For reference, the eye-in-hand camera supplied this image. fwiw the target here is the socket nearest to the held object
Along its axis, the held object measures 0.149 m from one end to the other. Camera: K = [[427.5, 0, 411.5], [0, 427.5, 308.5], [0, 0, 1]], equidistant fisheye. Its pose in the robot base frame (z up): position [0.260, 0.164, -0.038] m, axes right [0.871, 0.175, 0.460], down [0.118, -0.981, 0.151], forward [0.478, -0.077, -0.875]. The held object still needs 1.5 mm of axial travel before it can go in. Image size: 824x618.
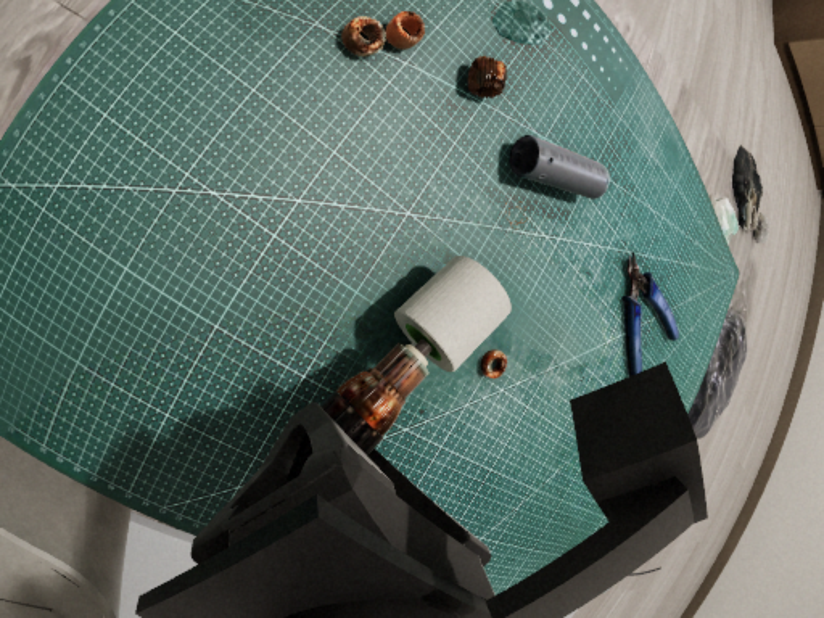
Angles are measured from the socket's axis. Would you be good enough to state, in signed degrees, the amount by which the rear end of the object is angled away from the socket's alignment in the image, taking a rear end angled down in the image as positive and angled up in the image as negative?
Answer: +1.6°

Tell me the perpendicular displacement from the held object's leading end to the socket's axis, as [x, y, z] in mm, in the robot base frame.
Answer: [2.6, -2.3, -9.4]

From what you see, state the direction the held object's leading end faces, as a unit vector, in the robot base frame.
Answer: [0.63, 0.77, 0.00]

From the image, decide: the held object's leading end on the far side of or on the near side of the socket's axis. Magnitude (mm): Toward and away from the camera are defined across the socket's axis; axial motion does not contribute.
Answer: Unclear from this view: somewhere between 14.0 mm to the near side and 1.0 mm to the far side. A closer look or another angle would help.

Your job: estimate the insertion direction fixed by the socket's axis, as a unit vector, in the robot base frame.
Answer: [0.66, 0.75, 0.00]
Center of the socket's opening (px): (423, 342)
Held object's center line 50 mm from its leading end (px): (347, 424)
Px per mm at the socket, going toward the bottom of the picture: 2.1
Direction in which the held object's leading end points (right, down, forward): [0.69, -0.68, 0.24]
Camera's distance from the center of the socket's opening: 20.2 cm
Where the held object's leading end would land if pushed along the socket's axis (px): (429, 341)
